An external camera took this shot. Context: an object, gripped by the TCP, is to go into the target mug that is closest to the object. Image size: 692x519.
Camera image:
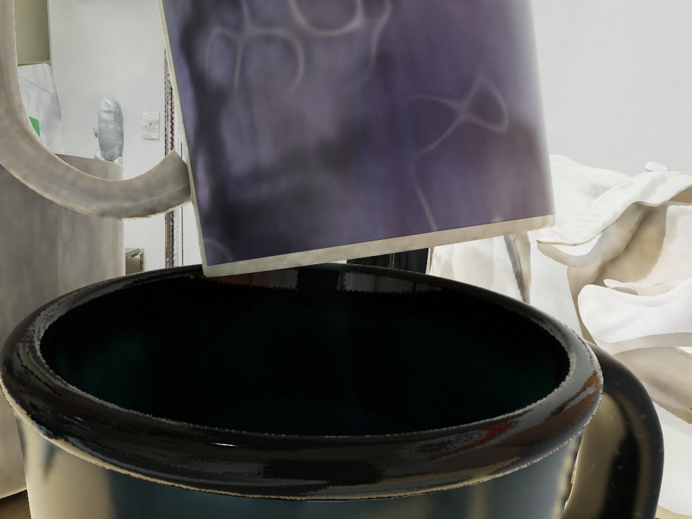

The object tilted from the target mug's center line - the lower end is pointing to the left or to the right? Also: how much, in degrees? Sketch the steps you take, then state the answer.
Lower end at [373, 250]
50 mm back along its center line: [341, 33]
If it were straight, that would be at [389, 17]
The difference has a component of 46.9 px to the left
At about 4.55 px/mm, that's 46.9 / 4.55 = 10.3 mm
Its tail end leans asin(10.3 / 50) = 12° that way, so its lower end points to the right
Answer: 12° right
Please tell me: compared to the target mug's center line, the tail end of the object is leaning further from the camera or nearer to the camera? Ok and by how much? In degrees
6° further
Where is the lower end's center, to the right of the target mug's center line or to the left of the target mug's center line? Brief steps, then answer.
Lower end at [373, 250], target mug at [322, 300]
Gap along the axis ≈ 10.6 mm
Pushed straight in, it lands at [370, 295]
Its miss has a component of 47.7 px to the right
Scale that way ≈ 4.43 px/mm
Offset = 47.7 / 4.43 = 10.8 mm
Answer: right
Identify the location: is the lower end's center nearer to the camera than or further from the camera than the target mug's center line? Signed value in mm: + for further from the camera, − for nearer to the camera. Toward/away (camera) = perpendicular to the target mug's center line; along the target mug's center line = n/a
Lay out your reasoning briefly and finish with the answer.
Lower end at [373, 250], target mug at [322, 300]
Gap along the axis ≈ 10.6 mm
Pushed straight in, it lands at [370, 295]
Its miss has a component of 8.7 px further from the camera
Scale that way ≈ 1.1 px/mm
Offset = 8.7 / 1.1 = 7.9 mm
Answer: 7.9
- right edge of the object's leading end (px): [534, 226]
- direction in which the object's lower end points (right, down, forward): [0.15, 0.99, 0.04]
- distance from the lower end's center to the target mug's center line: 13.4 mm
